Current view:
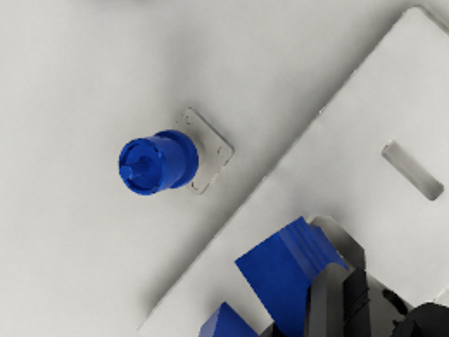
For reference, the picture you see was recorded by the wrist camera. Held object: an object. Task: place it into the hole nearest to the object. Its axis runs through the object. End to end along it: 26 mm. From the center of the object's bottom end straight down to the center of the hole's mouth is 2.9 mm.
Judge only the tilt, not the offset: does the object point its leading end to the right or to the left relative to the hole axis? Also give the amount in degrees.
0°

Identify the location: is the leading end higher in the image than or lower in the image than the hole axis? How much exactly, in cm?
lower, 0.18 cm

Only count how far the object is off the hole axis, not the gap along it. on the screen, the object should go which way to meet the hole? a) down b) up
b

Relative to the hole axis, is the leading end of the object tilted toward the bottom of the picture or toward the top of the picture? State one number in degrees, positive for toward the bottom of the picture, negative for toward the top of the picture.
0
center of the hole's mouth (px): (334, 247)
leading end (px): (321, 256)
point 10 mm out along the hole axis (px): (321, 258)
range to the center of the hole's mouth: 17.6 cm
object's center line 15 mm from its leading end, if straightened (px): (299, 274)
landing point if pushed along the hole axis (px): (324, 253)
